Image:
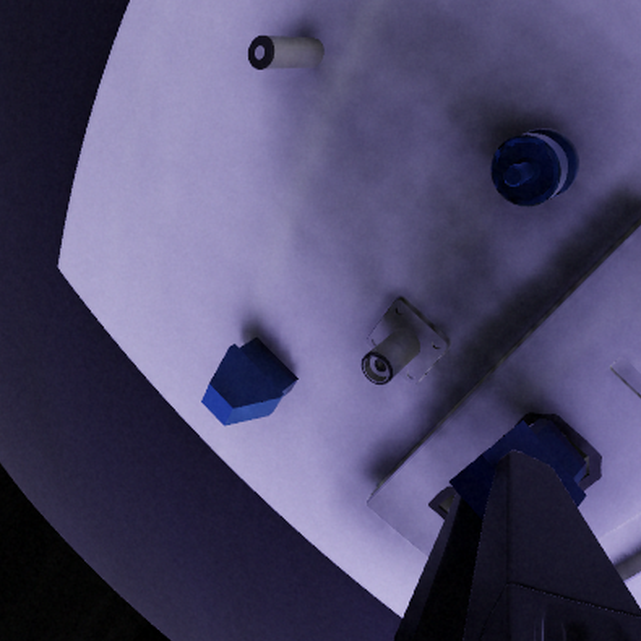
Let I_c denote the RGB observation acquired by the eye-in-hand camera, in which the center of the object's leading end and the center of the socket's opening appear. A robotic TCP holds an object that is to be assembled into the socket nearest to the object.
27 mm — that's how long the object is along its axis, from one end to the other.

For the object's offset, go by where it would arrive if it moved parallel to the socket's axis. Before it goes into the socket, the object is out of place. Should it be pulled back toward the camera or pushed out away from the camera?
Pushed out
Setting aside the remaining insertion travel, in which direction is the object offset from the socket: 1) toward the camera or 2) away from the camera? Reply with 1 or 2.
1
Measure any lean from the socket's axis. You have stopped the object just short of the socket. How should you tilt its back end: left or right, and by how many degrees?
Right, 12°
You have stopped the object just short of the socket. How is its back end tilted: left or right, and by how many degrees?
Left, 12°
